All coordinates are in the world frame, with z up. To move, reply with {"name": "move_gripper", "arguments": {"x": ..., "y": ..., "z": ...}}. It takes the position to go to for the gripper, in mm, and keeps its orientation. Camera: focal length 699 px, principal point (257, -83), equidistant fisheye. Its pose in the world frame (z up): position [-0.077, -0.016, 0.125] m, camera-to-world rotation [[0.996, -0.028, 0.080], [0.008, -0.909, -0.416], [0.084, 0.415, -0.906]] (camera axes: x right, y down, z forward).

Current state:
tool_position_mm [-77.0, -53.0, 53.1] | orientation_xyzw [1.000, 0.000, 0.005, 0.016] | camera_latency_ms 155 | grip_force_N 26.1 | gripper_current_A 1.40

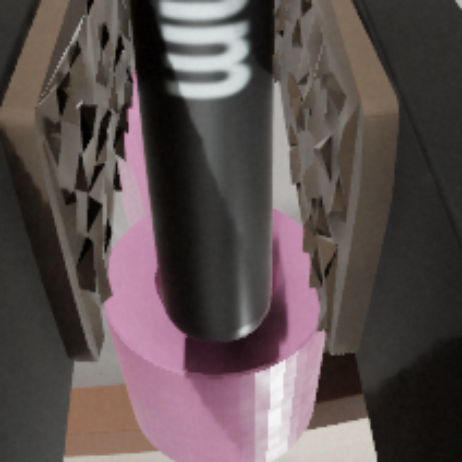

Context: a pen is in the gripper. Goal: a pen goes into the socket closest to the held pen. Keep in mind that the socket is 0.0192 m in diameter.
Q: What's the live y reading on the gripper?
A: -53.0

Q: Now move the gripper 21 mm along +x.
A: {"name": "move_gripper", "arguments": {"x": -56.0, "y": -53.0, "z": 53.1}}

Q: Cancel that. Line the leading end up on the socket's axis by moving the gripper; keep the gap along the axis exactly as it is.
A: {"name": "move_gripper", "arguments": {"x": -77.0, "y": -53.0, "z": 45.6}}
